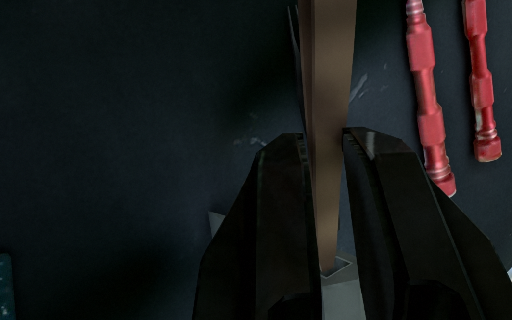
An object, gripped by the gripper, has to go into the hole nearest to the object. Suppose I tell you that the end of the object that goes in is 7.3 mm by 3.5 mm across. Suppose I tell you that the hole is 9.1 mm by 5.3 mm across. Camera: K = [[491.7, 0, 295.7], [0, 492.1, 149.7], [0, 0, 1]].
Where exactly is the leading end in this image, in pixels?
[325, 267]

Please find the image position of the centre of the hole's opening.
[331, 266]

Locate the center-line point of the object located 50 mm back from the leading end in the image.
[325, 99]

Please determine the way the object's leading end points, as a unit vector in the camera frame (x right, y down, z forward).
[0.03, 0.83, 0.56]

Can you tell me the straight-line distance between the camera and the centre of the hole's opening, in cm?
13.6 cm

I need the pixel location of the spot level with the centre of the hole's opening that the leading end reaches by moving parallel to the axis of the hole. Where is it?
[325, 271]

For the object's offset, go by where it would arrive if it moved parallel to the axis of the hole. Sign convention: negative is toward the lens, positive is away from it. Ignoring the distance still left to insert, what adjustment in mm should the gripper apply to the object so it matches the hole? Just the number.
2

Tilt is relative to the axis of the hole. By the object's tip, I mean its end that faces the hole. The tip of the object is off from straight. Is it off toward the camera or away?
away

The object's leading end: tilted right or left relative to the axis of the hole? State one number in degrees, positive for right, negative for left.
-4

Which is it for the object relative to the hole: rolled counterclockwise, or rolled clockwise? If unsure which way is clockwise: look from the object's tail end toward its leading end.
clockwise

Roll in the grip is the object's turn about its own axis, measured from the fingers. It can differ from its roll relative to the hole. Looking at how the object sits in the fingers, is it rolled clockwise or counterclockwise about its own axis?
counterclockwise

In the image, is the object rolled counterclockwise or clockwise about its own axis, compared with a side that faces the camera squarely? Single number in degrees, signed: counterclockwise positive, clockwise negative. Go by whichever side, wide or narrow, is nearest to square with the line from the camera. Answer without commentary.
31
